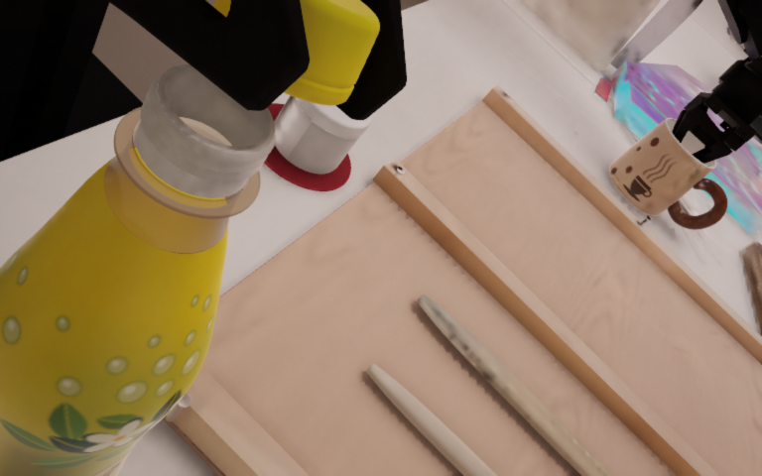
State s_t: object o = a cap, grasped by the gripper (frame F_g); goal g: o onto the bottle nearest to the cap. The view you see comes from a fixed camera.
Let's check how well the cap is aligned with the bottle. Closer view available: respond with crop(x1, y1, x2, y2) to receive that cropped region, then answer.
crop(10, 0, 350, 340)
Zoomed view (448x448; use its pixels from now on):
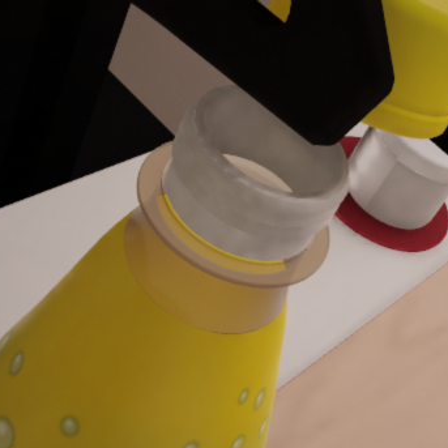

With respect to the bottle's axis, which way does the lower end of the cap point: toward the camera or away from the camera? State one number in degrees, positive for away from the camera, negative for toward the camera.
-15

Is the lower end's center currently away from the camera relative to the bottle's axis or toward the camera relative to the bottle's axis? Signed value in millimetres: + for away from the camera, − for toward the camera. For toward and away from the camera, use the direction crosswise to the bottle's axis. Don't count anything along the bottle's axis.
5.9

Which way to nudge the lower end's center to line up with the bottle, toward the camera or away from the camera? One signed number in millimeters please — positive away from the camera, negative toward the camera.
-5.9

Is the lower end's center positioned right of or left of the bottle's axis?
right

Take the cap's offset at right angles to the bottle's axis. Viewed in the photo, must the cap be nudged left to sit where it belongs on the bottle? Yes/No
Yes
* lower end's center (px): (352, 86)
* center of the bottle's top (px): (275, 141)
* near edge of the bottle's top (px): (248, 186)
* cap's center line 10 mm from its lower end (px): (379, 26)
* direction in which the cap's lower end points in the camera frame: [-0.48, 0.78, 0.41]
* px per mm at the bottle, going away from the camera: 3.8
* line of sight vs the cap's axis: 75°
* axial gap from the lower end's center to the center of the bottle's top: 11.9 mm
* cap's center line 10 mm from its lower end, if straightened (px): (381, 35)
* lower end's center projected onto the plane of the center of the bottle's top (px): (319, 142)
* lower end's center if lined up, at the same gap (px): (306, 82)
